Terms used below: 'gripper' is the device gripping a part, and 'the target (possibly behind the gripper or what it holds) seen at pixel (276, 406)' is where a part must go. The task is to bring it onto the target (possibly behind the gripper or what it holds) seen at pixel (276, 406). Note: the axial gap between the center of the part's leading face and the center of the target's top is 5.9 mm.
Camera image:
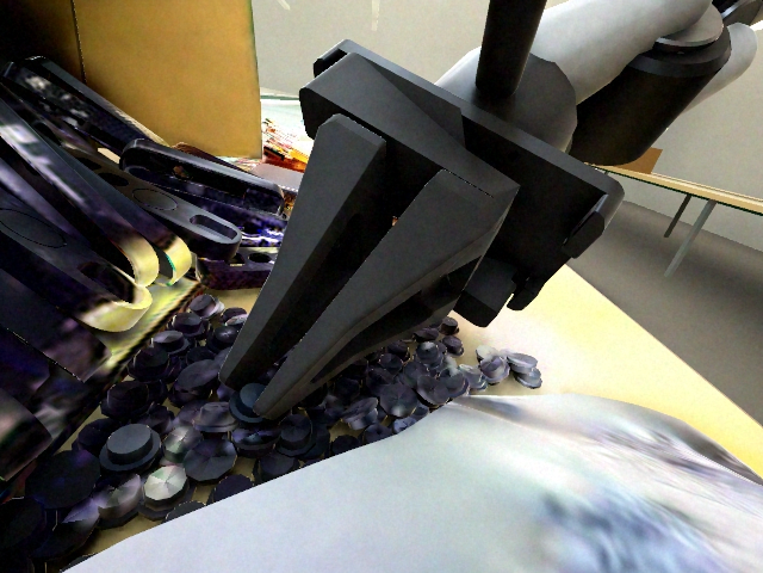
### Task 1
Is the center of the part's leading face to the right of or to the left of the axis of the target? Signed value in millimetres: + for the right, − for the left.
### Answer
-7.3

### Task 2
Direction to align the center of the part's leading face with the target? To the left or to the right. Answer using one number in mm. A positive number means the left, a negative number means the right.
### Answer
-7.3

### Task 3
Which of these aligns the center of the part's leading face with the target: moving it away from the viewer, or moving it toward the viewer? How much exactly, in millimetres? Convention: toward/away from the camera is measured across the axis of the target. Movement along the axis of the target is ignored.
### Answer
away, 5.3 mm

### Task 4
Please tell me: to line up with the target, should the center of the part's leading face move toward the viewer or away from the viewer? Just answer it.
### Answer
away

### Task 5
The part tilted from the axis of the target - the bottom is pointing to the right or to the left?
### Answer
left

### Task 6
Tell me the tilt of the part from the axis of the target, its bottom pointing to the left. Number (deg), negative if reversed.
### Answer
+13.7

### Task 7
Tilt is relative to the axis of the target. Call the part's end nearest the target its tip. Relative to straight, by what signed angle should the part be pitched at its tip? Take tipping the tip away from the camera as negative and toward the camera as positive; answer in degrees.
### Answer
+4.8°

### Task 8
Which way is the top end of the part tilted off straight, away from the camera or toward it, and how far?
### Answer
Toward the camera, 4.8 degrees
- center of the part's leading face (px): [251, 406]
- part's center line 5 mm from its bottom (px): [256, 395]
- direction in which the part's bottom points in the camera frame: [-0.43, 0.80, 0.43]
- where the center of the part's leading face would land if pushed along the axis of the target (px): [250, 420]
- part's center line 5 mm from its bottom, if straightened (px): [252, 393]
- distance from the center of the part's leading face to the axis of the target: 9.0 mm
